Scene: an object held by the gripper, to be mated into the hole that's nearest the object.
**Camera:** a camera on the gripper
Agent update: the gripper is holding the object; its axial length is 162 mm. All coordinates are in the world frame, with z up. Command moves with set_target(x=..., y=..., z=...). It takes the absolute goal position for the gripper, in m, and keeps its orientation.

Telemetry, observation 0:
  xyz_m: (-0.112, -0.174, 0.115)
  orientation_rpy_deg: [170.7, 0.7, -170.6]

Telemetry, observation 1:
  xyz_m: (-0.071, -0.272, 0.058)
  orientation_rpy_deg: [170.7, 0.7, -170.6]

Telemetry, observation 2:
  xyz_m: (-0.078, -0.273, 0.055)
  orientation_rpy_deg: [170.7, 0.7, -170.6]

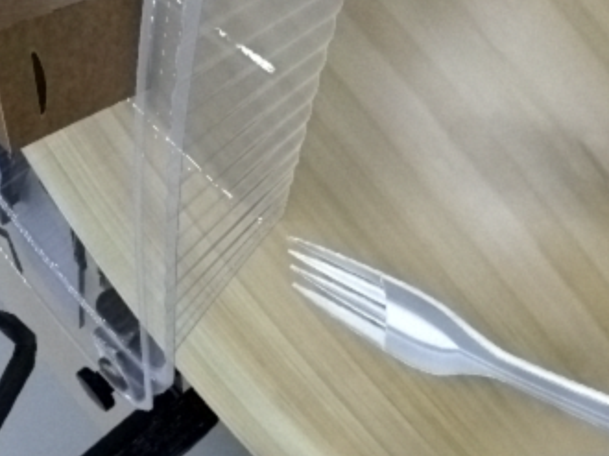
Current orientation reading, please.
[170.7, 0.7, -170.6]
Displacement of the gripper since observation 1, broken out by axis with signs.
(-0.007, -0.001, -0.003)
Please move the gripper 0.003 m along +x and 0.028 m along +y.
set_target(x=-0.075, y=-0.245, z=0.055)
